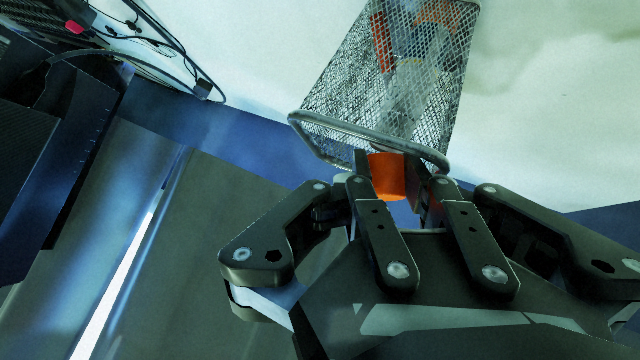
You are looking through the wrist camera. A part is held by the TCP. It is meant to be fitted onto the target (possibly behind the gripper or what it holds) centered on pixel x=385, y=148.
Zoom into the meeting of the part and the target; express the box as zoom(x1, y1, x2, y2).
zoom(340, 130, 440, 230)
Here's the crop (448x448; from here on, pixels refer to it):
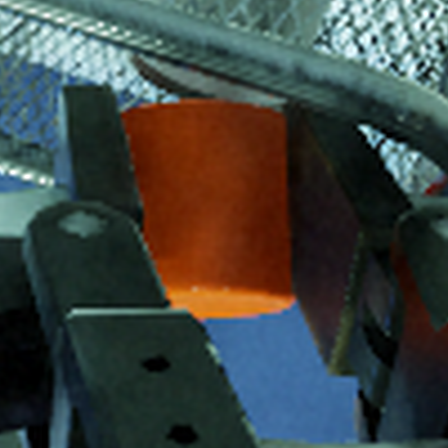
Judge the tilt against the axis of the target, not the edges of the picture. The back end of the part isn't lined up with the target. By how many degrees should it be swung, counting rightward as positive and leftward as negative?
-22°
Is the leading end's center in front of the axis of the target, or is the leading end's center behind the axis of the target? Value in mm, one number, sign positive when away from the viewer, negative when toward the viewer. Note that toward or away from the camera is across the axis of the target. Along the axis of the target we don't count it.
2.1
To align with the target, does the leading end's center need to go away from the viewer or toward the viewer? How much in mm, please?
Toward, 2.1 mm
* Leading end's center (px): (188, 128)
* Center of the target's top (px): (204, 84)
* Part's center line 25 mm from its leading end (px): (193, 305)
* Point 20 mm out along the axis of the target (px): (152, 216)
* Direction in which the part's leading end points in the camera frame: [0.02, -0.98, 0.21]
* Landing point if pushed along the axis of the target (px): (204, 89)
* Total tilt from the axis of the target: 22°
